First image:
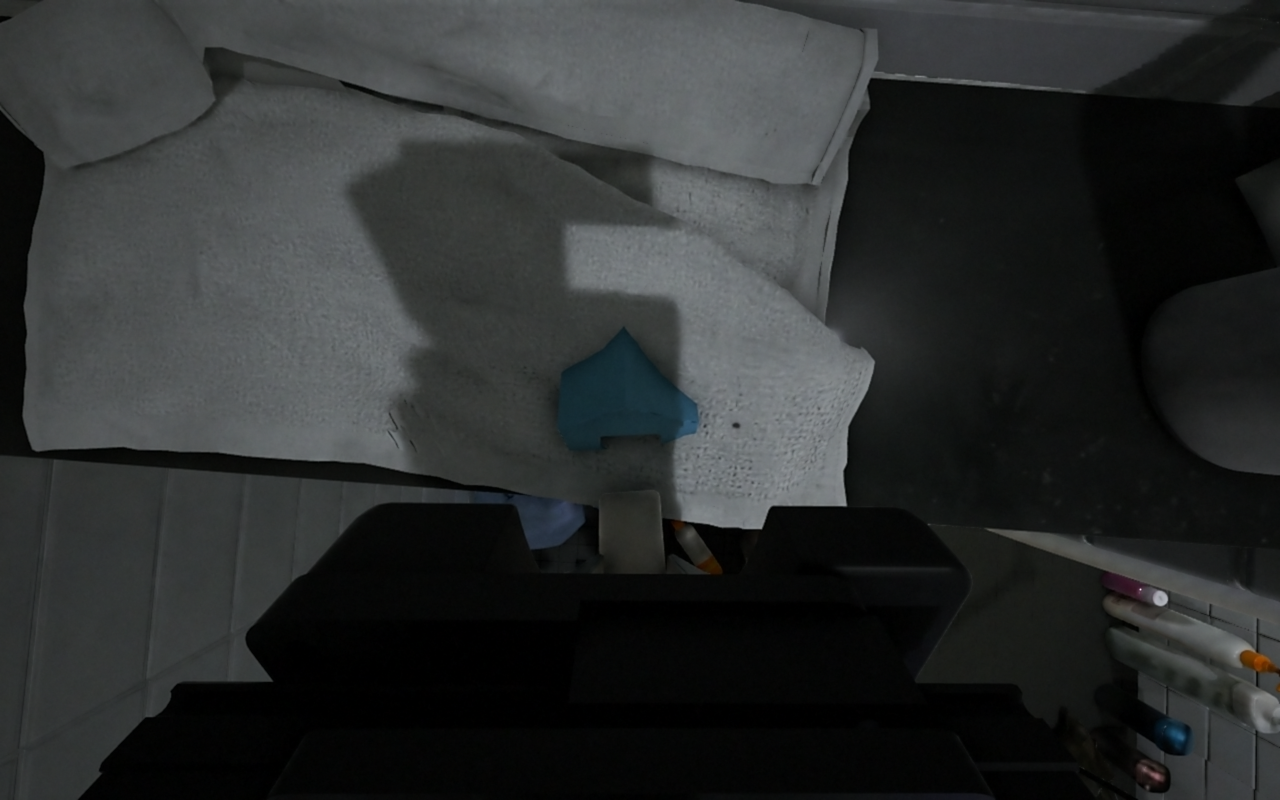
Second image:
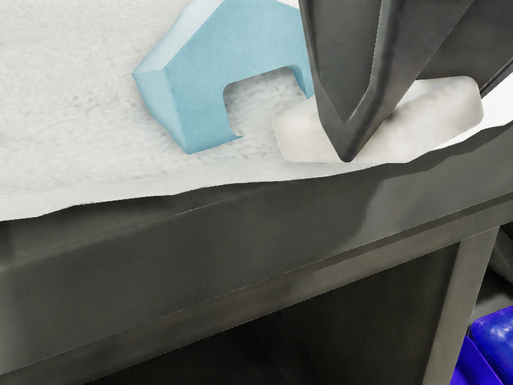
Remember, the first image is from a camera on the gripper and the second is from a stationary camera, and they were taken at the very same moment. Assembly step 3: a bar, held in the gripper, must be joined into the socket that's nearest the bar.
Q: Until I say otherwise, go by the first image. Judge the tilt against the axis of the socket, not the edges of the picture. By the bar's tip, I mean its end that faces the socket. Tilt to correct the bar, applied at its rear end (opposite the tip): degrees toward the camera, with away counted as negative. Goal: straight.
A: -2°
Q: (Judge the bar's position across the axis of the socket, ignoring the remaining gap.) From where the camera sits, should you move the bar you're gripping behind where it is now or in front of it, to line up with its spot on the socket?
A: In front
